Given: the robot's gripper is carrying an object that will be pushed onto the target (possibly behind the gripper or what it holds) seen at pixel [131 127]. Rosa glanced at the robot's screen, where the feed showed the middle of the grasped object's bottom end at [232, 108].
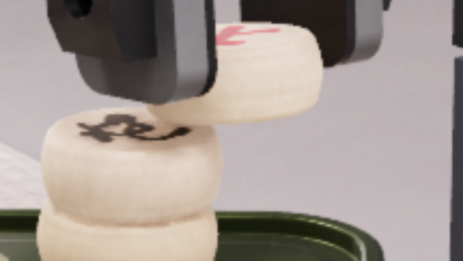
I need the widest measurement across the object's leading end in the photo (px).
174 px
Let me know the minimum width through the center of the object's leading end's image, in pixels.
35 px
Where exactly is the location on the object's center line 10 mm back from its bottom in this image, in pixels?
[228, 36]
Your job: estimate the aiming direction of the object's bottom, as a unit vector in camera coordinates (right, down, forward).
[0.07, 0.98, 0.19]
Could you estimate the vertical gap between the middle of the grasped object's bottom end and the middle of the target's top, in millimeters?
1.8 mm
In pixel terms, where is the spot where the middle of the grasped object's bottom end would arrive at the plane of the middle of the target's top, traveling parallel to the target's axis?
[232, 121]
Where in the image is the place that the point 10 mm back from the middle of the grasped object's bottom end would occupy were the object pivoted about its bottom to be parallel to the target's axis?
[231, 37]
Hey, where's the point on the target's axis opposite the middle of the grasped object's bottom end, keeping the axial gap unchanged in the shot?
[130, 115]
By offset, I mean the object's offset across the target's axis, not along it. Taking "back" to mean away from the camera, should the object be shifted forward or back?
forward
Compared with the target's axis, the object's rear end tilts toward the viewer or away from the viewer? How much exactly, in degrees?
away, 4°
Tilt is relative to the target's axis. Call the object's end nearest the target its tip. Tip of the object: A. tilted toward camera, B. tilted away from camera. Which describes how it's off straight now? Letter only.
A
